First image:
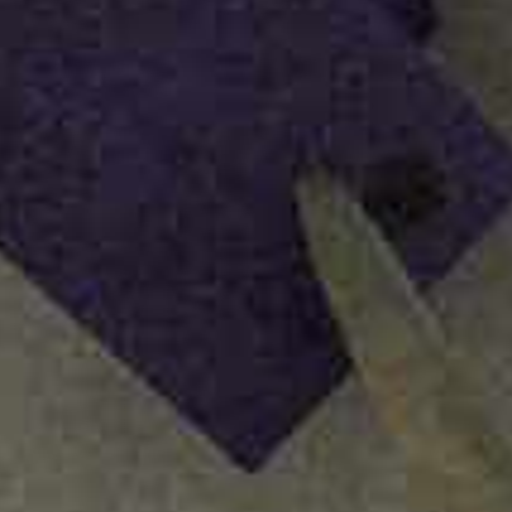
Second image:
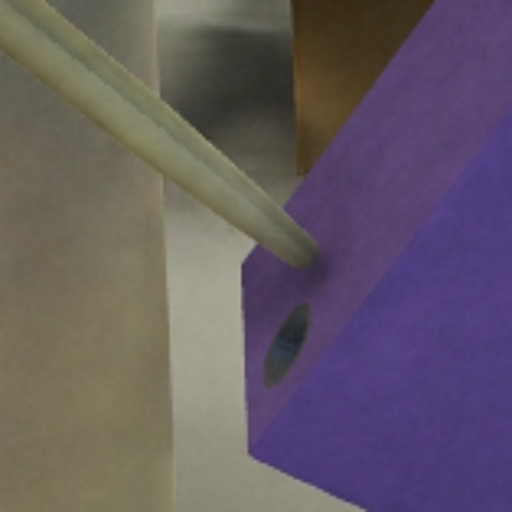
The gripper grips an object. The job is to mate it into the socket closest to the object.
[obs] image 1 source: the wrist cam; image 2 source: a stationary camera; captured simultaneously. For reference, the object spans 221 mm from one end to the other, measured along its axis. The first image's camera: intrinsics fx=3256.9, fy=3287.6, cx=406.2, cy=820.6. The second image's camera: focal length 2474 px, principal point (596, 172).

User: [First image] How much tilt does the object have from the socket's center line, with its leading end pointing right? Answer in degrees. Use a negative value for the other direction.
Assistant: 10.4
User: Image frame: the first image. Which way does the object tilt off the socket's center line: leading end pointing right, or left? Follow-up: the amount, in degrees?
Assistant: Right, 10.4°
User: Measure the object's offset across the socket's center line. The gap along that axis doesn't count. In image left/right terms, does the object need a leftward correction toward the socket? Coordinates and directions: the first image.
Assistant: No
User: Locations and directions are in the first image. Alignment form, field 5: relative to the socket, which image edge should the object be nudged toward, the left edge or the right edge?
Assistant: Right edge
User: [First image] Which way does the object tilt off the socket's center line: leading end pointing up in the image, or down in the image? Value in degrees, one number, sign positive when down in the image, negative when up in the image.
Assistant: 4.8
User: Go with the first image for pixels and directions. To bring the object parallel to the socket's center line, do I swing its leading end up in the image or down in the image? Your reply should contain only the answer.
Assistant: Up
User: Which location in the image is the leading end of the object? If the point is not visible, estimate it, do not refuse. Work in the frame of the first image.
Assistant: (315, 185)
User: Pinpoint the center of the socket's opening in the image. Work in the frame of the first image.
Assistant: (405, 196)
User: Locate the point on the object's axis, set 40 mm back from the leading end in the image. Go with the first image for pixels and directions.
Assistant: (436, 422)
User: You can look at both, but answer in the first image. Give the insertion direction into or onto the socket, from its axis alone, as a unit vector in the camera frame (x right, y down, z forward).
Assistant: [-0.34, -0.49, 0.80]
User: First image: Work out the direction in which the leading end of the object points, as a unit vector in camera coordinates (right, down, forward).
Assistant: [-0.17, -0.45, 0.88]
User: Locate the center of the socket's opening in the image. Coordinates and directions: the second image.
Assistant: (286, 345)
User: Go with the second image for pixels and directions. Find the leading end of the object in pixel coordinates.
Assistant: (311, 259)
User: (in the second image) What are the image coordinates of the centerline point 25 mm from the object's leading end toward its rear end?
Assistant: (40, 41)
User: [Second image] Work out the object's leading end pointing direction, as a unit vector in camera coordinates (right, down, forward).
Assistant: [0.69, 0.61, 0.39]
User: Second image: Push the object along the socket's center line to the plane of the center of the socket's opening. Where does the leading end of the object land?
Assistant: (325, 266)
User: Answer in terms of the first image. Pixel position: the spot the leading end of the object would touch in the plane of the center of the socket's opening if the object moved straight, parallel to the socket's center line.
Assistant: (308, 178)
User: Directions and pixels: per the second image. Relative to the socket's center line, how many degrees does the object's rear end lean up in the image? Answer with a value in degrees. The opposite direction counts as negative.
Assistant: 11.4
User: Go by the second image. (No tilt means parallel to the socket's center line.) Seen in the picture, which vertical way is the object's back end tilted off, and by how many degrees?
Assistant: Up, 11.4°
